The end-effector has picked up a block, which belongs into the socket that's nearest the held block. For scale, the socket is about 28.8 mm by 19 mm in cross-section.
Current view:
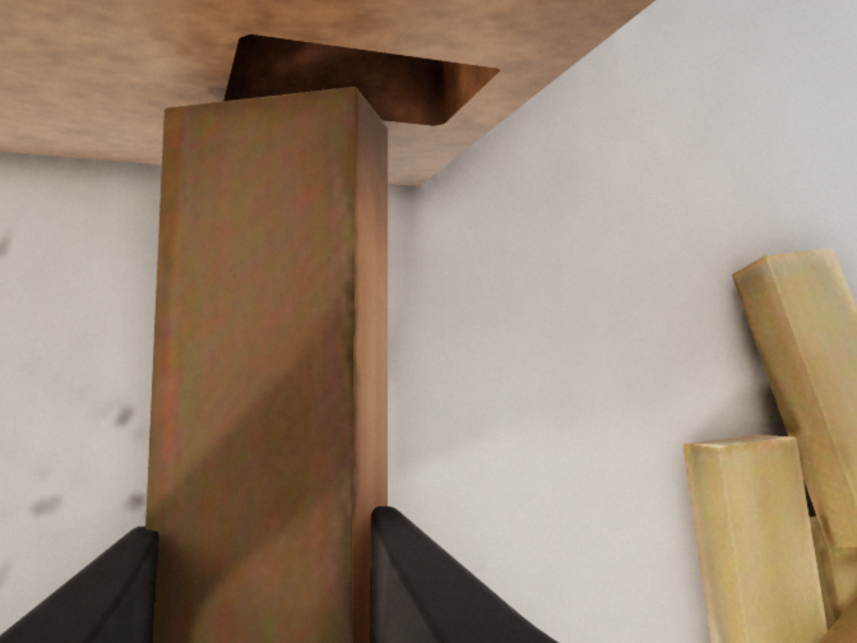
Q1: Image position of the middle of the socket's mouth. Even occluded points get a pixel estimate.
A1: (355, 86)
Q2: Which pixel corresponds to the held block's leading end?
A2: (280, 117)
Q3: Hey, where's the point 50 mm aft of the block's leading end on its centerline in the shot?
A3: (273, 575)
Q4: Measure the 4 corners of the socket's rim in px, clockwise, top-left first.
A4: (240, 32), (503, 69), (441, 126), (222, 102)
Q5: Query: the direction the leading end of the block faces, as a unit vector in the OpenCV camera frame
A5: [-0.01, -0.99, 0.16]
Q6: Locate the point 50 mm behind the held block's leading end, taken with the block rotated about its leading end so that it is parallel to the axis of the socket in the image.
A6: (273, 574)
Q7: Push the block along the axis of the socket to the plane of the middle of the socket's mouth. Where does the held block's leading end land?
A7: (280, 83)
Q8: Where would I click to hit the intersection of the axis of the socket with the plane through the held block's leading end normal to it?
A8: (355, 119)
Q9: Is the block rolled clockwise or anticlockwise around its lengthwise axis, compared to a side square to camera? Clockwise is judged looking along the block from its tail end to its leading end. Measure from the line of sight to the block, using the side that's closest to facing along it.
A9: anticlockwise
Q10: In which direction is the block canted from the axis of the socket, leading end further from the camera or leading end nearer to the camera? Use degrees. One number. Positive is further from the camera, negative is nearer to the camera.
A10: 0
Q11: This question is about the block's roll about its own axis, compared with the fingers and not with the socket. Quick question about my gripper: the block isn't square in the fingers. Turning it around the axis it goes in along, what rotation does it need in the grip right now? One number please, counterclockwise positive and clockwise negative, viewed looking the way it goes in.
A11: -23°
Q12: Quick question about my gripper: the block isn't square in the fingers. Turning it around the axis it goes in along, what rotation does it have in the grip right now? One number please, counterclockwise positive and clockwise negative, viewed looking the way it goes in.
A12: 23°
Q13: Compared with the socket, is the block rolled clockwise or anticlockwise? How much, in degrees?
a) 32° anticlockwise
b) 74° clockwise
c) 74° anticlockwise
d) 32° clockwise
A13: a
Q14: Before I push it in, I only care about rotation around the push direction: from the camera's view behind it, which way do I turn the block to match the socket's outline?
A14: Clockwise
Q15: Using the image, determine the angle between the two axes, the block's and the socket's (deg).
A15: 0°
